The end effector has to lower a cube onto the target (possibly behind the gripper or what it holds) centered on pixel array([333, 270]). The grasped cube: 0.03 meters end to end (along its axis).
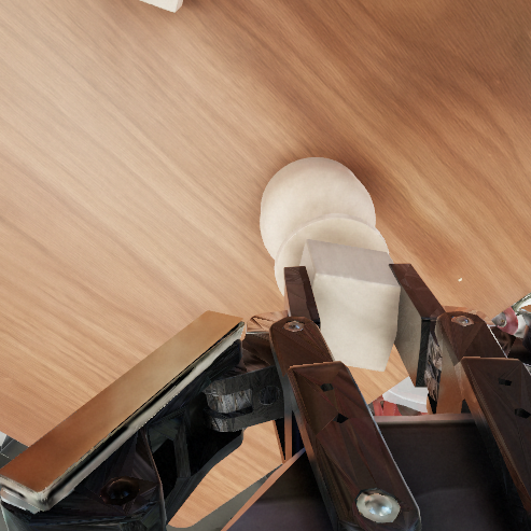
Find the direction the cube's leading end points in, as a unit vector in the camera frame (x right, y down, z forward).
[0.01, -0.37, 0.93]
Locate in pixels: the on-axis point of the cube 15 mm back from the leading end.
(343, 301)
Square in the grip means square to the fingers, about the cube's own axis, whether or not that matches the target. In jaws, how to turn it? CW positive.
-13°
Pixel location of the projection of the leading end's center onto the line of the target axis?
(335, 278)
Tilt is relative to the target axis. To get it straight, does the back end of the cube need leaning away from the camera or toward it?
Away from the camera
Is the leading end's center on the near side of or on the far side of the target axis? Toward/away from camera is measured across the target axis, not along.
Far side
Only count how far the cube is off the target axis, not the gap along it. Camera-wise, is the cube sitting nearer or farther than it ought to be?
farther
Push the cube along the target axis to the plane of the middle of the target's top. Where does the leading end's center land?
(334, 275)
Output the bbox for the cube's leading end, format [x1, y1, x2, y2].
[288, 236, 388, 325]
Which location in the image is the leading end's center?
(336, 282)
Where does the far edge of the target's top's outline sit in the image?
(347, 315)
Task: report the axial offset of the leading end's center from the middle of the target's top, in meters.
0.0052
